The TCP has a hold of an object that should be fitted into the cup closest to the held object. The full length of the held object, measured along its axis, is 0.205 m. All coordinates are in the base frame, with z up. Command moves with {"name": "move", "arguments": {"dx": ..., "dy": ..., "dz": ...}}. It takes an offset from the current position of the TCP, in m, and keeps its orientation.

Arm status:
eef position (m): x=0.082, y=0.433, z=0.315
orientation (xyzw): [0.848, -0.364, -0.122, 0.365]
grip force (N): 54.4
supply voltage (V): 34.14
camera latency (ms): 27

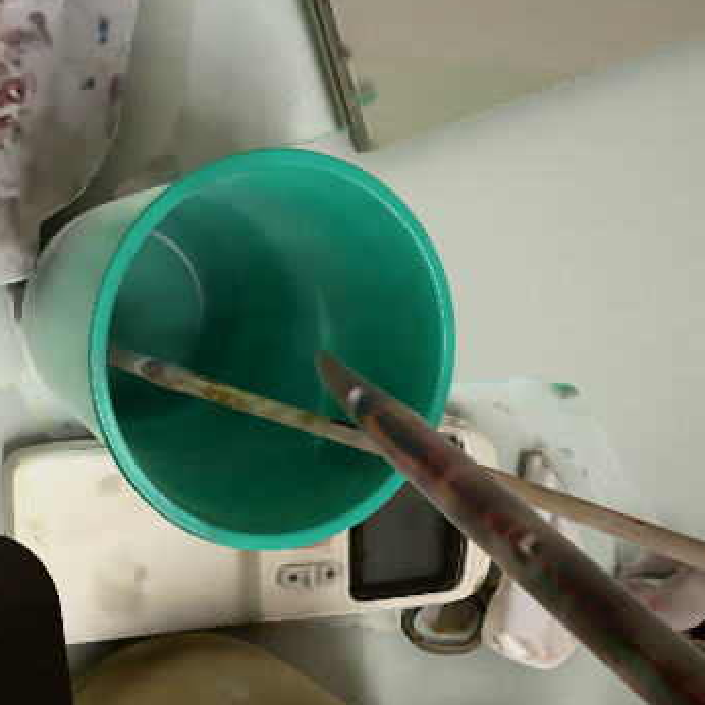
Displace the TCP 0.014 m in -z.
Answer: {"name": "move", "arguments": {"dx": 0.000, "dy": 0.000, "dz": -0.014}}
